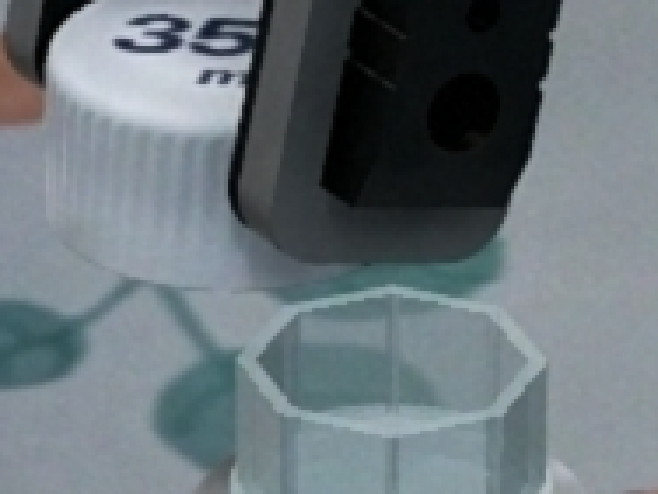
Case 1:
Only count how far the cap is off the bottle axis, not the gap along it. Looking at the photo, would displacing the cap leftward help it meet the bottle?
No
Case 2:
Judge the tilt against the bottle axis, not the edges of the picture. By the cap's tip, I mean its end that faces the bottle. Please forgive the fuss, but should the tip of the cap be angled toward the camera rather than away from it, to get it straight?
No
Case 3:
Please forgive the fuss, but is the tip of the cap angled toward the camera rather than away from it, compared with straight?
Yes
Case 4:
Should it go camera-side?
Yes.
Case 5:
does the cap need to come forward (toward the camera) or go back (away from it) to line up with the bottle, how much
forward, 9.7 mm
